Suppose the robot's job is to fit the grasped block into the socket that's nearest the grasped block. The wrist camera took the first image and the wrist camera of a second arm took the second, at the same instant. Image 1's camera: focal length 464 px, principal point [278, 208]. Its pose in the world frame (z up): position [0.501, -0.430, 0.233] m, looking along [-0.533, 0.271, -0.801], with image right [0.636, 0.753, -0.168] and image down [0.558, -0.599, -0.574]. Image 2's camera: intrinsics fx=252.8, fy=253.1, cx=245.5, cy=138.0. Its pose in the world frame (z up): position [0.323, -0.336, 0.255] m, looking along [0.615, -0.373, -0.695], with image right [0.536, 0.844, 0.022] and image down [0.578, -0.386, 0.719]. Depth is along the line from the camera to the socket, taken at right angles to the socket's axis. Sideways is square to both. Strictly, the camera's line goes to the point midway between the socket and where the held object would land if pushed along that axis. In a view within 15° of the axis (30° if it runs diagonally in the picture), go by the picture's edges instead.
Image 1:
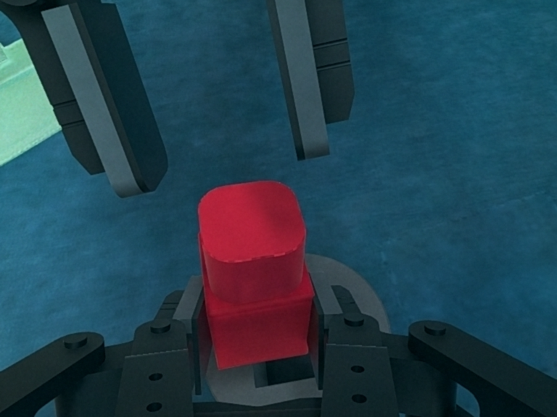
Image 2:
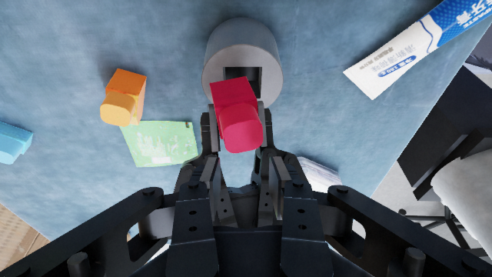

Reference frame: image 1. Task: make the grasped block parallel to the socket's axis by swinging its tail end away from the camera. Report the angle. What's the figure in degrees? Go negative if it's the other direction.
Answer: -2

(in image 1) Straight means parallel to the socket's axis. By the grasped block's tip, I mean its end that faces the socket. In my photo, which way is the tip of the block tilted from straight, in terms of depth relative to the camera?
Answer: Toward the camera

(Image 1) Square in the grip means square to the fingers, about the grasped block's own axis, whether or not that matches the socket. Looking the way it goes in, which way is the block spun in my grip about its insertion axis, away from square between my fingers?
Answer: Counterclockwise

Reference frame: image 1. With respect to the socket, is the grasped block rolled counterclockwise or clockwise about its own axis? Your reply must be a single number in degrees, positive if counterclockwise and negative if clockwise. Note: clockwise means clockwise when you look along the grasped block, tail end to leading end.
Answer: 4

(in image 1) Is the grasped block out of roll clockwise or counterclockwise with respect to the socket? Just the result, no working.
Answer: Counterclockwise

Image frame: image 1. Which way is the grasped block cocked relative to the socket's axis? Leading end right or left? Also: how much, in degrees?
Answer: Left, 12°

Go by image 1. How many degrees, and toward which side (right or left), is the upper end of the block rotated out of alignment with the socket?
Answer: 12° to the right
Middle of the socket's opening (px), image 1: [293, 335]
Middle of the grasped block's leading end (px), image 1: [256, 321]
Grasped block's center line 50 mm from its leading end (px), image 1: [251, 235]
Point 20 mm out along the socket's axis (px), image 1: [285, 316]
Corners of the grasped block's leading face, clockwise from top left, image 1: [209, 292], [289, 279], [308, 354], [218, 371]
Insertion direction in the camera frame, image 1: [0.17, 0.57, 0.80]
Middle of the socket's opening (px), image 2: [242, 83]
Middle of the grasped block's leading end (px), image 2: [230, 95]
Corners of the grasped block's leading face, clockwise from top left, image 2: [209, 82], [246, 75], [249, 107], [215, 113]
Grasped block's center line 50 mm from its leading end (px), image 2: [241, 130]
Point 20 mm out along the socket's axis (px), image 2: [242, 96]
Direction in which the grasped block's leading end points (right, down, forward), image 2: [-0.21, -0.63, 0.74]
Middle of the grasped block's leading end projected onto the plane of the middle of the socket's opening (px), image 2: [230, 83]
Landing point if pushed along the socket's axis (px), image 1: [266, 339]
